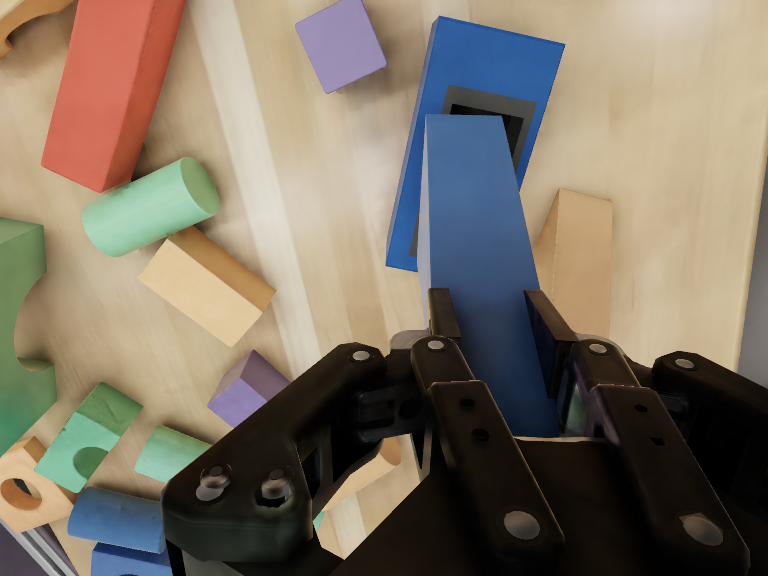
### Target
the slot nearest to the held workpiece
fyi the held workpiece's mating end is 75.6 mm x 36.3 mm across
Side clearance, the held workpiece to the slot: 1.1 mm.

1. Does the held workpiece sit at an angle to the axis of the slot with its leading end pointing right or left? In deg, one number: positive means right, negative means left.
0

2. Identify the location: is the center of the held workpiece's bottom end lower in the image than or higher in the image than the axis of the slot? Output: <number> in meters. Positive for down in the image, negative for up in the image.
-0.001

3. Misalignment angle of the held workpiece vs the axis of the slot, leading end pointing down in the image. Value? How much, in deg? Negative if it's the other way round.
1

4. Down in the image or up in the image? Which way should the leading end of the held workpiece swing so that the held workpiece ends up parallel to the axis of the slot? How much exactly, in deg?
1° up

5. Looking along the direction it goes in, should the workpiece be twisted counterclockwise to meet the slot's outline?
No.

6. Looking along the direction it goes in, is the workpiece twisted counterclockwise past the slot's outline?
Yes.
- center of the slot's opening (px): [468, 183]
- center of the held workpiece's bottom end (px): [456, 193]
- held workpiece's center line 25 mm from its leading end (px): [462, 204]
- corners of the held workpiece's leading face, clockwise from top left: [425, 113], [501, 115], [484, 264], [416, 262]
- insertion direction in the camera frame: [0.02, -0.40, 0.91]
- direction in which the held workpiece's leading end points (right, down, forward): [0.02, -0.38, 0.92]

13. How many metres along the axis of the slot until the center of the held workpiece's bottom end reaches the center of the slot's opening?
Hard to tell from nearly end-on: probably 0.014 to 0.043 m. A side view would help.
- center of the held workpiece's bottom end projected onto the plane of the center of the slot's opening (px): [451, 182]
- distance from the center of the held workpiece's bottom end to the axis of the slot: 0.009 m
